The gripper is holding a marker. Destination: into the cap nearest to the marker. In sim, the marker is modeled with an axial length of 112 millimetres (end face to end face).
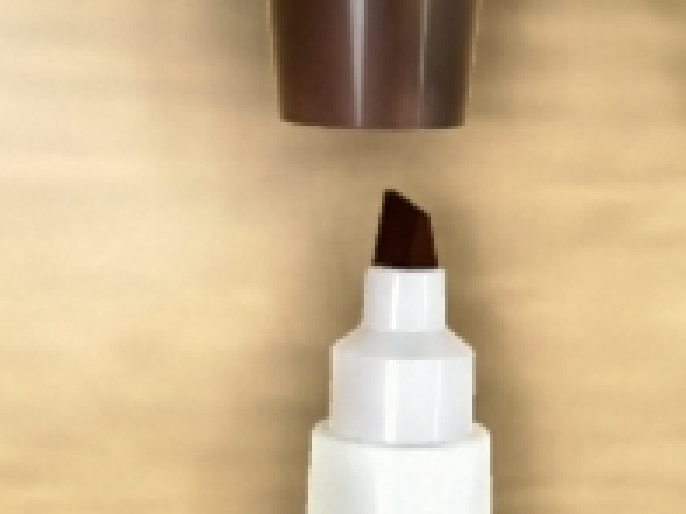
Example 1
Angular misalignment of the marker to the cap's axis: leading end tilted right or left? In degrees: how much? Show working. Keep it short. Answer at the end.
Leading end at (402, 190)
20 mm back along its center line: (397, 420)
If it were straight, that would be at (399, 414)
The difference has a component of 1.4 px left
At about 11.15 px/mm, that's 1.4 / 11.15 = 0.1 mm
Its tail end leans asin(0.1 / 20) = 0° that way
Answer: 0 degrees
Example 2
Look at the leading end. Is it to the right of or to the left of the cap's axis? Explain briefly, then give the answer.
Leading end at (402, 190), cap at (373, 122)
Gap along the axis ≈ 5.7 mm
Pushed straight in, it lands at (404, 121)
Its miss has a component of 31.0 px right
Scale that way ≈ 12.19 px/mm
Offset = 31.0 / 12.19 = 2.5 mm
Answer: Right
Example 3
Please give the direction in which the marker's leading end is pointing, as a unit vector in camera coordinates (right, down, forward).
[0.03, -0.97, -0.25]
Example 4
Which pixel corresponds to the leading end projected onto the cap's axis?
(372, 193)
